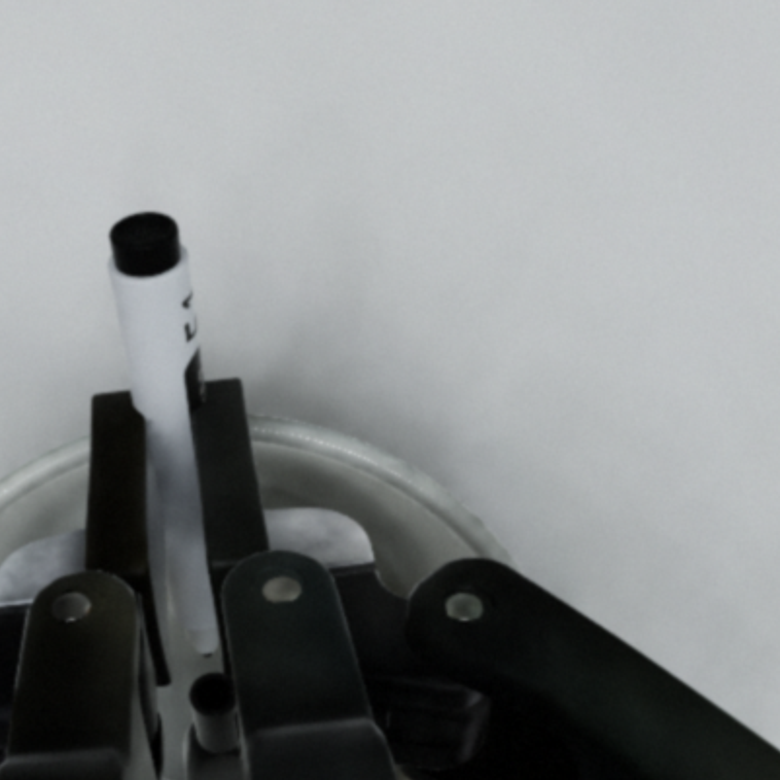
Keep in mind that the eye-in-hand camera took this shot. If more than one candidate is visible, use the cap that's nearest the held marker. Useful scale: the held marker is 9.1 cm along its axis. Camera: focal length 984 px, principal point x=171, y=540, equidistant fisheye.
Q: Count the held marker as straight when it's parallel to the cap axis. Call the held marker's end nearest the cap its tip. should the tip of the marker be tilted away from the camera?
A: yes
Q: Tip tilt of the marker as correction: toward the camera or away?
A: As correction, the tip should be tilted 3° away from the camera.
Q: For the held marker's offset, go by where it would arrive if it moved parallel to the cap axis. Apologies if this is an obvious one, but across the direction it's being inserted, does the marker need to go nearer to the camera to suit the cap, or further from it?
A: further
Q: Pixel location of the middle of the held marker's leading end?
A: x=208, y=656
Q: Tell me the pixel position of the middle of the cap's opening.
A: x=214, y=693
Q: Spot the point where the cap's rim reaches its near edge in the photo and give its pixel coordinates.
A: x=216, y=709
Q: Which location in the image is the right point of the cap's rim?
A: x=232, y=690
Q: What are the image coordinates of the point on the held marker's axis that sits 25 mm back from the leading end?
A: x=195, y=574
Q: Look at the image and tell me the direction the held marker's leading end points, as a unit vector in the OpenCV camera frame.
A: [0.11, 0.64, 0.76]
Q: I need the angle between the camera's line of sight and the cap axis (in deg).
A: 28°
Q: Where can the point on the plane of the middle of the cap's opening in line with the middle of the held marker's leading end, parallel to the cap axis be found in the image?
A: x=215, y=701
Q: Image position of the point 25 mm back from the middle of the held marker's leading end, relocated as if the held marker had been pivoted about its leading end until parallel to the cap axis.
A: x=196, y=581
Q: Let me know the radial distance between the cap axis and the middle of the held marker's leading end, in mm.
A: 1.7 mm
